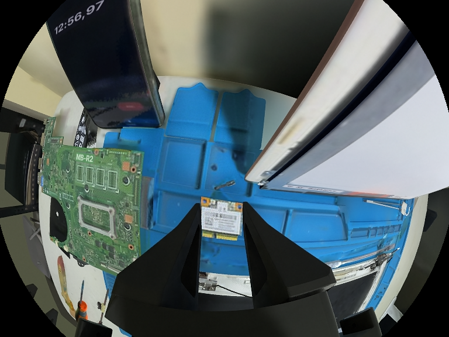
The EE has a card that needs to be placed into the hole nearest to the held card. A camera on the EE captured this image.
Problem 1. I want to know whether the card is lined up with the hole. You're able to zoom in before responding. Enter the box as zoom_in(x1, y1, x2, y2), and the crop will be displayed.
zoom_in(130, 97, 370, 337)
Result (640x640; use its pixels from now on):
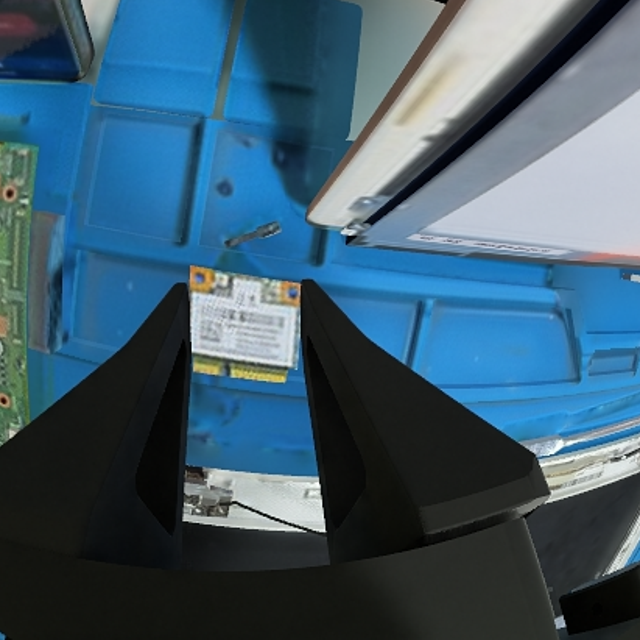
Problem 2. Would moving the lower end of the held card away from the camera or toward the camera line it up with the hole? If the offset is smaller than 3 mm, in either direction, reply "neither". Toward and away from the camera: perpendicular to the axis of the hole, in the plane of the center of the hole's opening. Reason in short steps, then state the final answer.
Leading end at [243, 324], hole at [244, 328]
Gap along the axis ≈ 9.2 mm
Pushed straight in, it lands at [243, 316]
Its miss has a component of 12.0 px toward the camera
Scale that way ≈ 3.19 px/mm
Offset = 12.0 / 3.19 = 3.8 mm
=> Away
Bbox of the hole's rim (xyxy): [68, 249, 422, 388]
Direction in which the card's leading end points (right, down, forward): [-0.01, 0.21, 0.98]
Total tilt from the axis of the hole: 9°
